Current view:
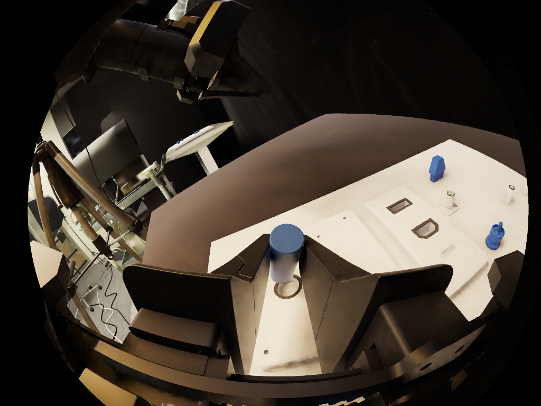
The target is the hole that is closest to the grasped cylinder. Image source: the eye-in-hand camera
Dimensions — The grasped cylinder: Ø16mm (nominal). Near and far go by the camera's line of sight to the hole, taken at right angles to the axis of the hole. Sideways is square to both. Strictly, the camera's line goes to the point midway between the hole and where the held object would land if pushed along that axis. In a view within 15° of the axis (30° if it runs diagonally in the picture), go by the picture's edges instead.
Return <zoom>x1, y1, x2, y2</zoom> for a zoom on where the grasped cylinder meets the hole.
<zoom>190, 180, 320, 310</zoom>
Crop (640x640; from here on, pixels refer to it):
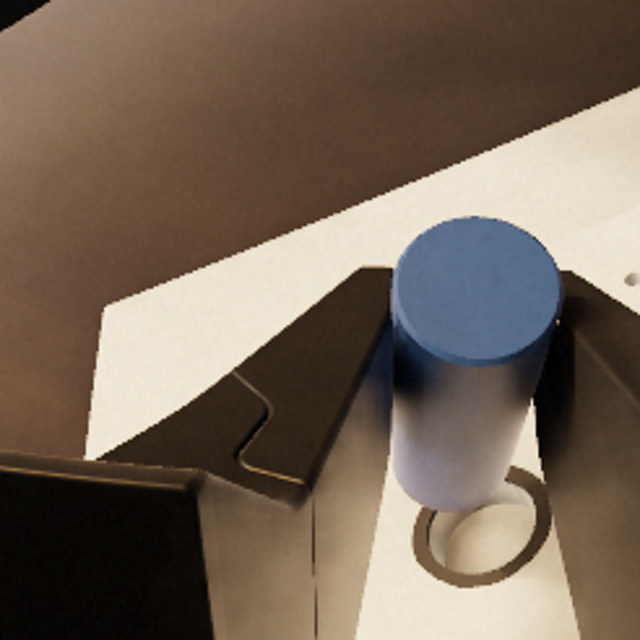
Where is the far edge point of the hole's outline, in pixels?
(457,486)
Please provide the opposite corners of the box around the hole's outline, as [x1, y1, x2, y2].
[427, 477, 536, 573]
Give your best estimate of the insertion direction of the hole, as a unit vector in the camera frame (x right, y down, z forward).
[0.37, 0.78, 0.51]
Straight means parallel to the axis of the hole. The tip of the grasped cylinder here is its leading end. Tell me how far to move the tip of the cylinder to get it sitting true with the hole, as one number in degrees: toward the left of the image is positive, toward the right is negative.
-12°
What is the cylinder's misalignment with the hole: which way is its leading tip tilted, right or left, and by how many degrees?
Left, 12 degrees
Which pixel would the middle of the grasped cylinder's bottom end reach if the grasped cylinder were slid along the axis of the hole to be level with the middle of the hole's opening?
(490,524)
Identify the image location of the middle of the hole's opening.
(480,524)
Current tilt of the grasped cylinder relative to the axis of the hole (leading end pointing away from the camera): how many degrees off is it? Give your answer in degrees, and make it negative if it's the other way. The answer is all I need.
+25
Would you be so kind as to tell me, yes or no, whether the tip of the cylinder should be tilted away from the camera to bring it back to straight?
No
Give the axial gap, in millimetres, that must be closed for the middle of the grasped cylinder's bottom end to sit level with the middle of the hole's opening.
18 mm
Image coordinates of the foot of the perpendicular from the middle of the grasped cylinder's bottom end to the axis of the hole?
(439,458)
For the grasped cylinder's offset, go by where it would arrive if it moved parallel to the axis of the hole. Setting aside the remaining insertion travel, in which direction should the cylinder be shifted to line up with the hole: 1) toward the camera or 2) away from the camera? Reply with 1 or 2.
2
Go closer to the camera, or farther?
Farther.
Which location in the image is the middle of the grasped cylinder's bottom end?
(450,458)
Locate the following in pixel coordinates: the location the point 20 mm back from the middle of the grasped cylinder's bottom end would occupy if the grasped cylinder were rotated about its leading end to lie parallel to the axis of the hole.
(396,368)
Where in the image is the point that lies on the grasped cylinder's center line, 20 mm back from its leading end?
(459,403)
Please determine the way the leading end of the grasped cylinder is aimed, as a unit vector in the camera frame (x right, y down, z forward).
[-0.01, 0.63, 0.78]
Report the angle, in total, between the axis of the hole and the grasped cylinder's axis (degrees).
28
